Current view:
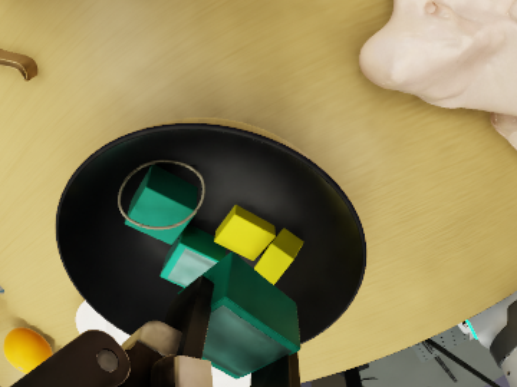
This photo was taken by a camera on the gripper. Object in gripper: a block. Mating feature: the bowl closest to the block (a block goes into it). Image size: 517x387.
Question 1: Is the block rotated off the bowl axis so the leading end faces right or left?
right
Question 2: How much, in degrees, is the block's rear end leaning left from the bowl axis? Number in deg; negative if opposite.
+2
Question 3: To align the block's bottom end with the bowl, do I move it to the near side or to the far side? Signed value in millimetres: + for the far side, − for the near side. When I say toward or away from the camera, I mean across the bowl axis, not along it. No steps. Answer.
+14.7
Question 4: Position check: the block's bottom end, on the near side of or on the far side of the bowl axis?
near side
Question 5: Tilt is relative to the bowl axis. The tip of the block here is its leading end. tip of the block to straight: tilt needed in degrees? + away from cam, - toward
-5°
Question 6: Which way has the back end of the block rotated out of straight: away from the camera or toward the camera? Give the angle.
Toward the camera, 5°
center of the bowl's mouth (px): (203, 285)
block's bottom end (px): (236, 298)
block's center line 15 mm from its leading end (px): (234, 323)
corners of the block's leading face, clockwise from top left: (177, 292), (232, 249), (296, 302), (240, 335)
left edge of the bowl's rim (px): (62, 259)
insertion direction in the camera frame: [0.00, -0.53, 0.85]
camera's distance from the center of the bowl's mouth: 15.9 cm
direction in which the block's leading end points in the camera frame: [0.03, -0.45, 0.89]
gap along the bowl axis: 18.6 mm
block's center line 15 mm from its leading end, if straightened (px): (235, 326)
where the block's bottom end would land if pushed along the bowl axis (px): (238, 269)
